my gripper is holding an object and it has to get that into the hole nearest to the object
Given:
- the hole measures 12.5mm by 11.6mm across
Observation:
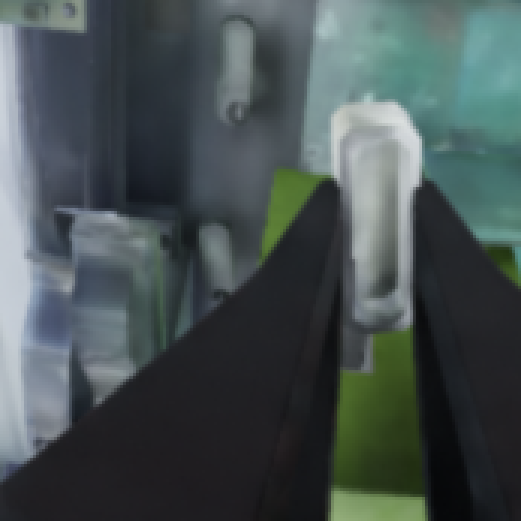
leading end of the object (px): (374, 314)
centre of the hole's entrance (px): (336, 346)
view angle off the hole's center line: 46 degrees
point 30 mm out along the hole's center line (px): (357, 217)
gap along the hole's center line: 0.017 m
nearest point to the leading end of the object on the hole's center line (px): (348, 276)
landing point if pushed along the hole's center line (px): (361, 384)

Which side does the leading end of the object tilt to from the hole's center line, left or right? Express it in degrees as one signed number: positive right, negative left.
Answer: 8

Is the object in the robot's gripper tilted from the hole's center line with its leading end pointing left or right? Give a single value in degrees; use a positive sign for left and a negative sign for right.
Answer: -8

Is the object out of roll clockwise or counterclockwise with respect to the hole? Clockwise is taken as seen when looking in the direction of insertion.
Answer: counterclockwise

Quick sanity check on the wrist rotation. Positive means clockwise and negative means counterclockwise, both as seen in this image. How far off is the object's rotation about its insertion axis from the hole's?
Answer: -9°

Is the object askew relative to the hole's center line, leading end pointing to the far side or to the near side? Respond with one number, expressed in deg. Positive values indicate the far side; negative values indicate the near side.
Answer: -4

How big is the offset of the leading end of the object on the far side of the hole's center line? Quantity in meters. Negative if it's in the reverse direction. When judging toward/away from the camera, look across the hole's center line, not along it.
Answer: -0.009
